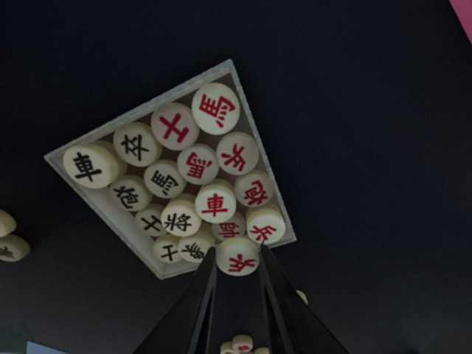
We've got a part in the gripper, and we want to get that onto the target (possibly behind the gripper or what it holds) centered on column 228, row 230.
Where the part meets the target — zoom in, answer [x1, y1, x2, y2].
[200, 180, 300, 280]
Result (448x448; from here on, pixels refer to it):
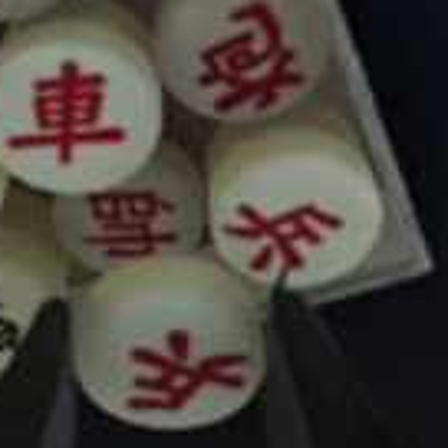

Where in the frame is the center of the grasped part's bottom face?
(169, 315)

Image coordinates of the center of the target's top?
(127, 223)

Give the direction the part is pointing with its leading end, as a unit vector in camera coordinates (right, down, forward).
[0.02, -0.42, 0.91]

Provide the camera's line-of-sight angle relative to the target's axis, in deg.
42.9°

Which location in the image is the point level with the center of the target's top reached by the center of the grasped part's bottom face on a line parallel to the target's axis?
(169, 225)

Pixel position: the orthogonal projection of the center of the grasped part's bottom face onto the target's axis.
(121, 313)

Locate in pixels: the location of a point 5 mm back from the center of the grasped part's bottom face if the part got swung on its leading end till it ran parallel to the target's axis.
(169, 345)
